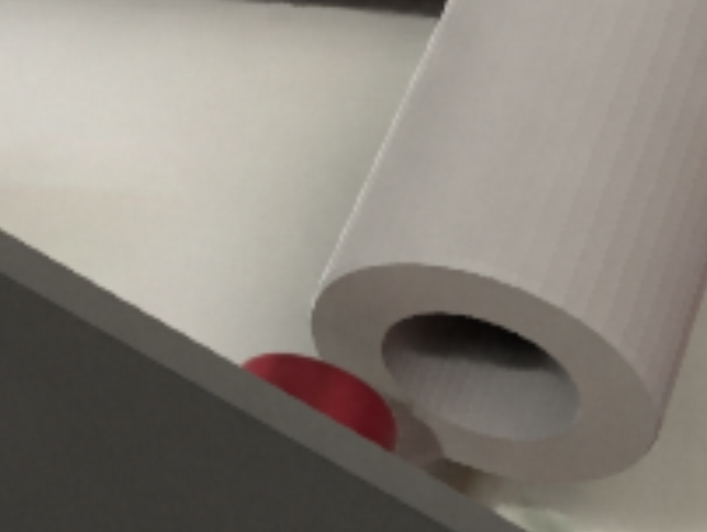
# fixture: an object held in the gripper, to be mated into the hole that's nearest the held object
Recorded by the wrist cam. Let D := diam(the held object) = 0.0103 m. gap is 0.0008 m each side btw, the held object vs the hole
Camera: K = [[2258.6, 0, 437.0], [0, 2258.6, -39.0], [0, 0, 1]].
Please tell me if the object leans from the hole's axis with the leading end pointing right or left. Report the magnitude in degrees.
Left, 0.4°
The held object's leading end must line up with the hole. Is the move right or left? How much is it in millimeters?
Right, 7.8 mm
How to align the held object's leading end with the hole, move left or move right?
Right
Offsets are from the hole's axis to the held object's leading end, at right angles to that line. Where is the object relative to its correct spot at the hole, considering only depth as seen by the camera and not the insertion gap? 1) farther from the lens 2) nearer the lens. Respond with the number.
1
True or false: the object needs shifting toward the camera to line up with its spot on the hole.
True
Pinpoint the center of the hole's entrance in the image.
[480, 378]
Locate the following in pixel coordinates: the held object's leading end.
[325, 384]
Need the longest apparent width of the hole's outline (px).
211 px
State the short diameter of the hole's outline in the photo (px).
108 px
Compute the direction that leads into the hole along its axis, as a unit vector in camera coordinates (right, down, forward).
[0.33, -0.70, 0.63]
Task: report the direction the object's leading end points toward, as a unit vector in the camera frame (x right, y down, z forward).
[0.32, -0.71, 0.62]
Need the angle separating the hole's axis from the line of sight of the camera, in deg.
60.0°
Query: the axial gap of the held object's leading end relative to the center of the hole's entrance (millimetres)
2.1 mm
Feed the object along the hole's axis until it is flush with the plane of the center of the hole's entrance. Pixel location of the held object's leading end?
[339, 353]
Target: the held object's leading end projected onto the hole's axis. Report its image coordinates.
[467, 410]
